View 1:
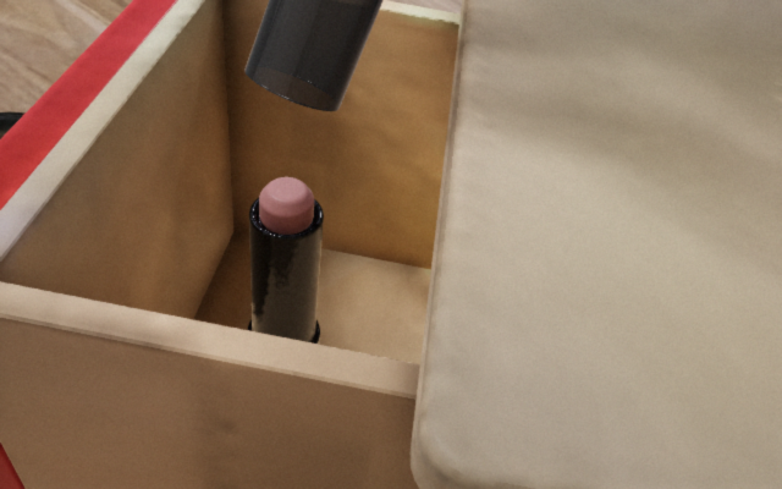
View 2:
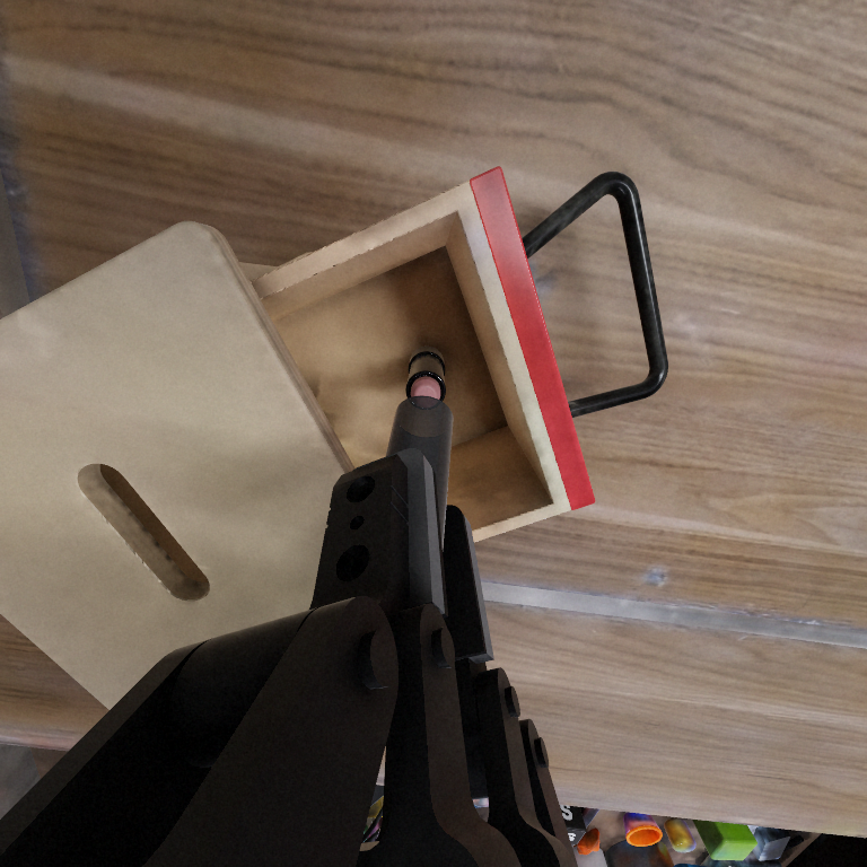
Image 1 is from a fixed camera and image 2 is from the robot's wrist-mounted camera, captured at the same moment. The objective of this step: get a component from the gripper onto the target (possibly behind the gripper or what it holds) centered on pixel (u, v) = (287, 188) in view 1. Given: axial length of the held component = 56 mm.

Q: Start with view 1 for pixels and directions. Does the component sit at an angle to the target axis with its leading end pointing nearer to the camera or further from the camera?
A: nearer
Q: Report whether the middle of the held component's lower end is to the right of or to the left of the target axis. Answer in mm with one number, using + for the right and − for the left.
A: 0.3
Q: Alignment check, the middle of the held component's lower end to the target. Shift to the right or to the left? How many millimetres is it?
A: left, 0.3 mm
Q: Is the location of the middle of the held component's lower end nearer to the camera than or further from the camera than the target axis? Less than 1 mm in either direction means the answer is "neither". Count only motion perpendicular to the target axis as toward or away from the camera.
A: neither
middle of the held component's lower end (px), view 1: (292, 88)
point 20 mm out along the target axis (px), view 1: (290, 107)
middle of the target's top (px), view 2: (425, 395)
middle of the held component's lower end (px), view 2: (424, 417)
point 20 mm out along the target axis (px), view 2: (424, 412)
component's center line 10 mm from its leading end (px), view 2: (420, 440)
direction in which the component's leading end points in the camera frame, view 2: [0.09, -0.71, 0.69]
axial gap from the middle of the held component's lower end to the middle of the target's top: 23.9 mm
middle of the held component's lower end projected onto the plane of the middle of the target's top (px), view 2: (425, 397)
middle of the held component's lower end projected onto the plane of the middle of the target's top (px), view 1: (288, 186)
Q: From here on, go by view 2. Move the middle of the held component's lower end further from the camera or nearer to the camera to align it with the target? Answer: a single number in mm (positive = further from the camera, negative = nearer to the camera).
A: -0.6
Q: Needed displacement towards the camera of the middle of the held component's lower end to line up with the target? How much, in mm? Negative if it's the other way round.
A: 0.6
